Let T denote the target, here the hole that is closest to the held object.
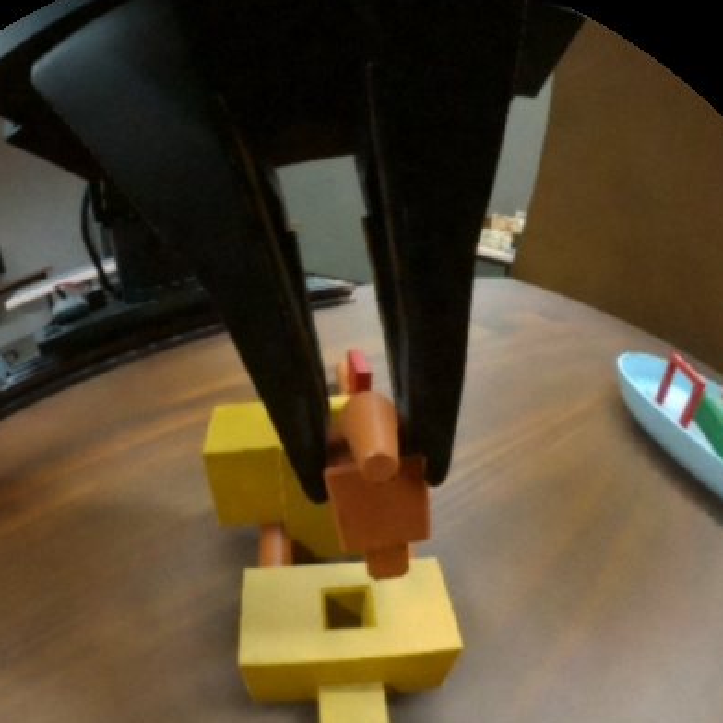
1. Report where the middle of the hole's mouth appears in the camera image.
(347, 607)
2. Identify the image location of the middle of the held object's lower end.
(387, 569)
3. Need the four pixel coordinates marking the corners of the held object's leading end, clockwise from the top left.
(369, 559), (402, 554), (406, 579), (372, 584)
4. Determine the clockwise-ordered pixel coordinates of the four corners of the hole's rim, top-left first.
(322, 589), (368, 586), (374, 625), (326, 628)
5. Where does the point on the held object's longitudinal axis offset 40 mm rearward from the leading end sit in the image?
(359, 377)
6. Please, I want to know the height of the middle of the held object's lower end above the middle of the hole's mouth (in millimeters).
6 mm
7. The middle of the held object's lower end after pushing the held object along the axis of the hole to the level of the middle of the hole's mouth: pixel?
(384, 588)
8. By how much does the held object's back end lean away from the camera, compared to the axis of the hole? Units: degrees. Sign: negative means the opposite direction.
2
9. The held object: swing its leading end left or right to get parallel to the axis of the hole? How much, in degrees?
Left, 11 deg
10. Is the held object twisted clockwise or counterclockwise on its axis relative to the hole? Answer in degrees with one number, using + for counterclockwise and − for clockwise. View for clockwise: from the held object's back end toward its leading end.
-4
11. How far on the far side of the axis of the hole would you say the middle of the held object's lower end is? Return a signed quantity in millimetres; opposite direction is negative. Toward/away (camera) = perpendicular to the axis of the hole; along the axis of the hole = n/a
6
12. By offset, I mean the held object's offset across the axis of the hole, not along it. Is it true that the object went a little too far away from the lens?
Yes
